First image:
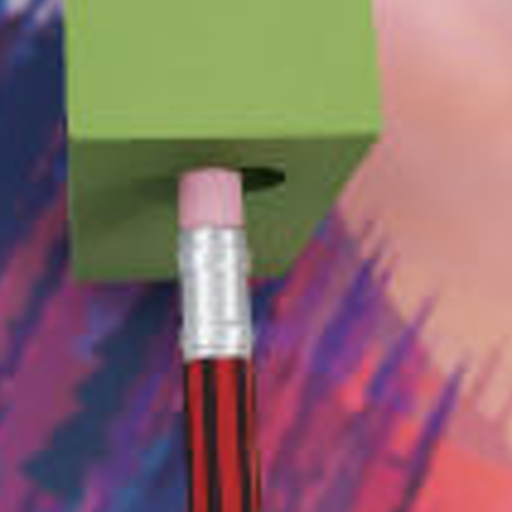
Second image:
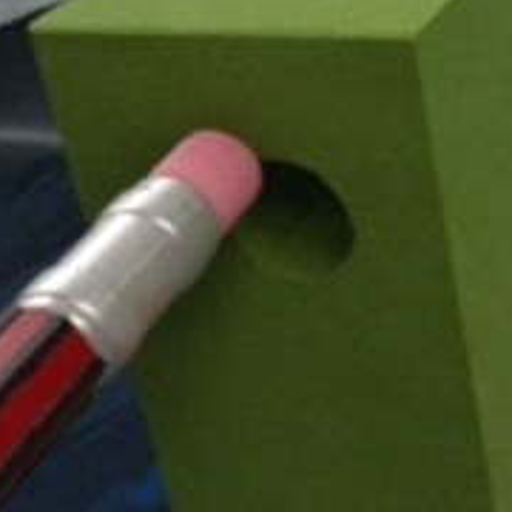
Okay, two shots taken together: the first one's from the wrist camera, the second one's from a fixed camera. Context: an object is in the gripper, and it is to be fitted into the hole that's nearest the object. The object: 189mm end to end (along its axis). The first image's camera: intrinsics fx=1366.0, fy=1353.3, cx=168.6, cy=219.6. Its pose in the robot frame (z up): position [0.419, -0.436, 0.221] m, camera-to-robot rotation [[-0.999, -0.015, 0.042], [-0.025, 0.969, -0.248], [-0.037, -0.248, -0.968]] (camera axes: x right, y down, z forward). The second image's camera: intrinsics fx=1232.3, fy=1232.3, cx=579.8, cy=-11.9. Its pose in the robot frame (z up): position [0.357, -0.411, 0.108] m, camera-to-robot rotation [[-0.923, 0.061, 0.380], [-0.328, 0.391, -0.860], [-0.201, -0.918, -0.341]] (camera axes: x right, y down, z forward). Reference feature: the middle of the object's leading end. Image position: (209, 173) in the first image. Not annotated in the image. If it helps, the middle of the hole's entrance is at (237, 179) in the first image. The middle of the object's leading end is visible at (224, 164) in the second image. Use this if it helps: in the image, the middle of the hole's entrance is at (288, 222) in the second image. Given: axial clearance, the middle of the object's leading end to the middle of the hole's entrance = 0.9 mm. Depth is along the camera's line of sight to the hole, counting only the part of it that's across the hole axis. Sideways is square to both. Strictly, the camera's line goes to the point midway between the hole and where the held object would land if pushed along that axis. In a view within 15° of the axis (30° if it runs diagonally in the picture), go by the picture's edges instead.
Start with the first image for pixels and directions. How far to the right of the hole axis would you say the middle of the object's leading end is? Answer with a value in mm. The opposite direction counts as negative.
-3.3
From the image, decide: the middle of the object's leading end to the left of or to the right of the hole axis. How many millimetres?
3.3 mm left
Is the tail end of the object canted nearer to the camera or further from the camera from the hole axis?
Further
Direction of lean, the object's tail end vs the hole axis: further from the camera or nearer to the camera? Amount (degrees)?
3° further
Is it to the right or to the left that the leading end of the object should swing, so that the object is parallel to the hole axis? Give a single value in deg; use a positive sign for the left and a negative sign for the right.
0
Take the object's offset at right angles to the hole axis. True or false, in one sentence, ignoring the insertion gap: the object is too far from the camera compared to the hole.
False, it is not too far from the camera.
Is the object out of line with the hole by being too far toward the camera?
Yes
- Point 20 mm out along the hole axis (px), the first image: (246, 341)
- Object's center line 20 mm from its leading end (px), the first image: (217, 342)
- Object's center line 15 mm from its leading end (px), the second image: (114, 284)
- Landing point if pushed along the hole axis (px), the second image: (230, 159)
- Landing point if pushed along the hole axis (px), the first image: (209, 166)
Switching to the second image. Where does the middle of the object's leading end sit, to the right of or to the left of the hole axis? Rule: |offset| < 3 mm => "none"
Left
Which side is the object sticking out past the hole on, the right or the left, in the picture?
left
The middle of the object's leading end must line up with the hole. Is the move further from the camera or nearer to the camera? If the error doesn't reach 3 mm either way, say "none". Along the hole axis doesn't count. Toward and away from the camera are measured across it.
none
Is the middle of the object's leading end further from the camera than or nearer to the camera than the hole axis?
Nearer
